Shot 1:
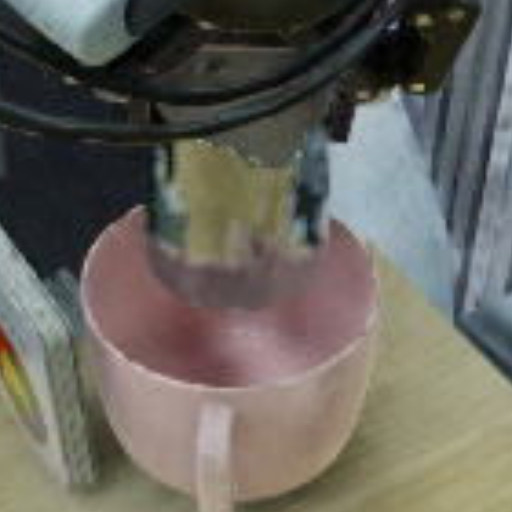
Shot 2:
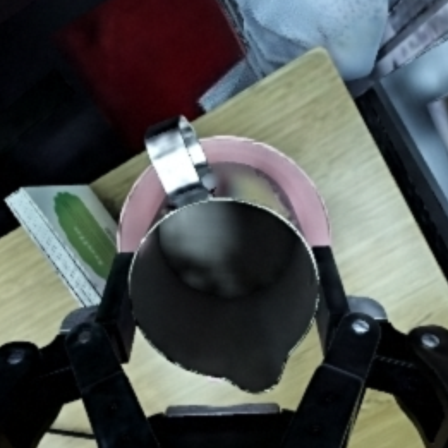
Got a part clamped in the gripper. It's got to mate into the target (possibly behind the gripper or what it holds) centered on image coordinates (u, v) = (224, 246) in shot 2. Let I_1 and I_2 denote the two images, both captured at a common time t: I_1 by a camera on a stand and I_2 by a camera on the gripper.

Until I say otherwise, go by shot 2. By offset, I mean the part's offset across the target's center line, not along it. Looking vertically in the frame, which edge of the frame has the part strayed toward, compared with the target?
The top edge
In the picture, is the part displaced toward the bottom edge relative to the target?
No
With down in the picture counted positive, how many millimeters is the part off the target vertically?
-9 mm
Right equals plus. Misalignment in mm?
2 mm
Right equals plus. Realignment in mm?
-2 mm
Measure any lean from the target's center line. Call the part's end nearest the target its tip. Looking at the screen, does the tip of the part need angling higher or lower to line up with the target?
Lower
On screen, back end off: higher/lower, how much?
Lower, 8°
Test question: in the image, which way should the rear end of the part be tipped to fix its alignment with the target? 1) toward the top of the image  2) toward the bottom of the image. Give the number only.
1
